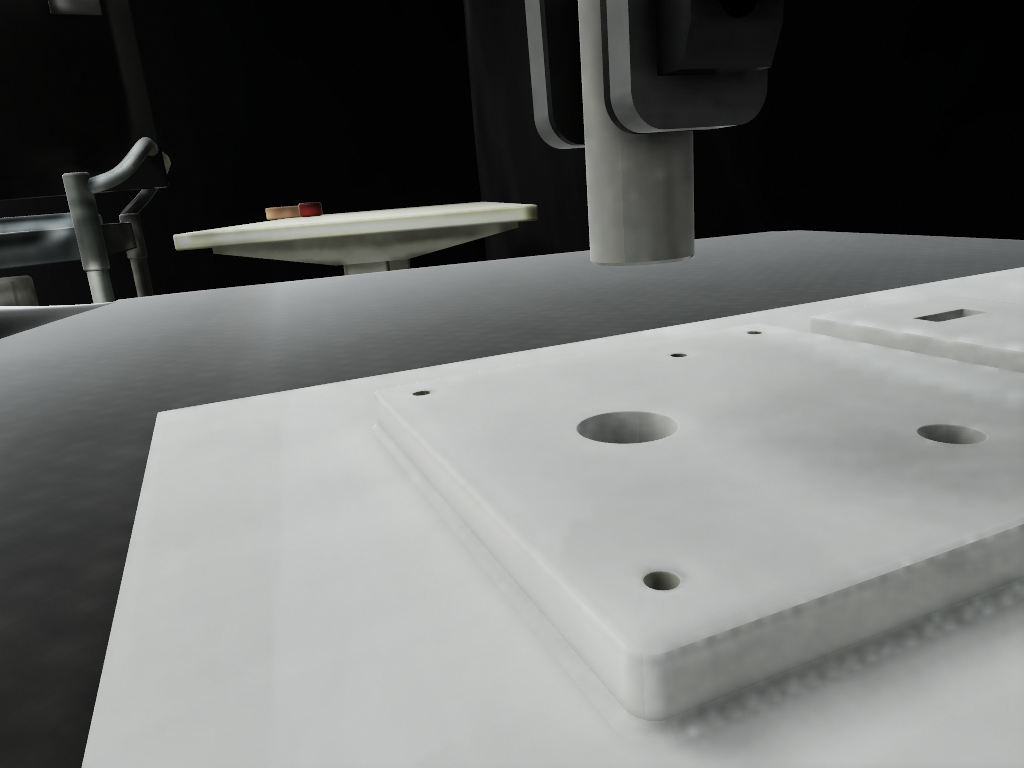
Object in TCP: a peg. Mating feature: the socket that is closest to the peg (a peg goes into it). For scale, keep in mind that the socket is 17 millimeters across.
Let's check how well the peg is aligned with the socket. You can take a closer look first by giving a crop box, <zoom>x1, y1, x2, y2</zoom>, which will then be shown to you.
<zoom>360, 0, 920, 560</zoom>
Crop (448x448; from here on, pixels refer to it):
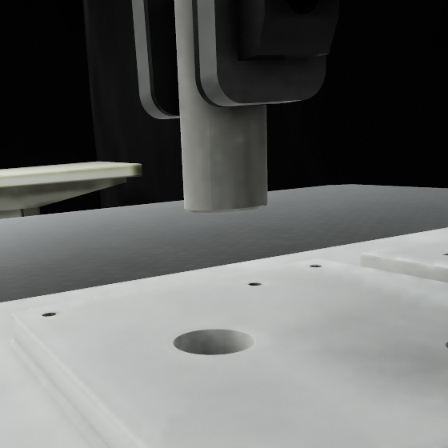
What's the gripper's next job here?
Move the peg 3 mm to the left and 4 mm further from the camera. Then push it straight in.
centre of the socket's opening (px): x=213, y=340
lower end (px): x=225, y=208
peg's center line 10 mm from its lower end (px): x=223, y=155
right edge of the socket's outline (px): x=254, y=339
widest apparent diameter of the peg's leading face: 83 px
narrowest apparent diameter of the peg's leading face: 8 px
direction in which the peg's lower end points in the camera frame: [0.08, 0.97, 0.25]
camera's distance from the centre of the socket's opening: 12.7 cm
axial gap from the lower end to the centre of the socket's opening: 29 mm
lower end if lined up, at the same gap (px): x=208, y=207
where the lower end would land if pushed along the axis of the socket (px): x=229, y=345
